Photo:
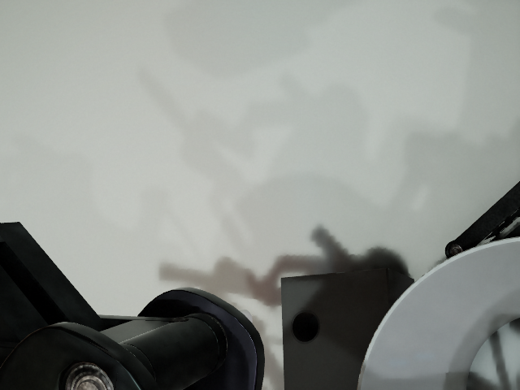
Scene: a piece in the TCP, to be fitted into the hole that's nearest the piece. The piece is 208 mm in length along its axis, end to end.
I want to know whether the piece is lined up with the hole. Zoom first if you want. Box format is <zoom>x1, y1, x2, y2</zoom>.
<zoom>220, 260, 350, 390</zoom>
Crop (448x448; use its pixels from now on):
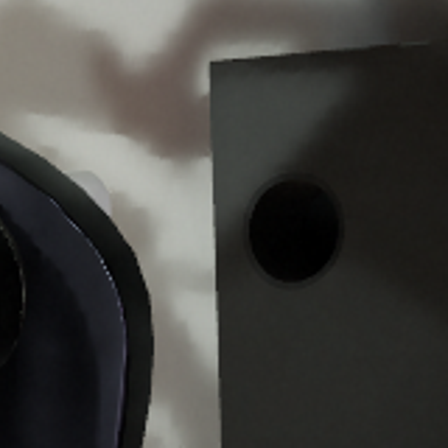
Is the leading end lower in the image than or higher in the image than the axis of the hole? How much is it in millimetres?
higher, 0.1 mm
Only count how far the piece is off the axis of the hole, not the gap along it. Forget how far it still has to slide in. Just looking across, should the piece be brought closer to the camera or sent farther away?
closer
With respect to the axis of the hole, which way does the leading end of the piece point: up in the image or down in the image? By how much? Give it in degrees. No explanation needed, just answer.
up, 8°
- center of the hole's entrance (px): (293, 230)
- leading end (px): (80, 210)
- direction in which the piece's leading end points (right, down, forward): [0.59, 0.09, 0.80]
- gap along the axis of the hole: 29.1 mm
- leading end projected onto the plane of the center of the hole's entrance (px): (213, 222)
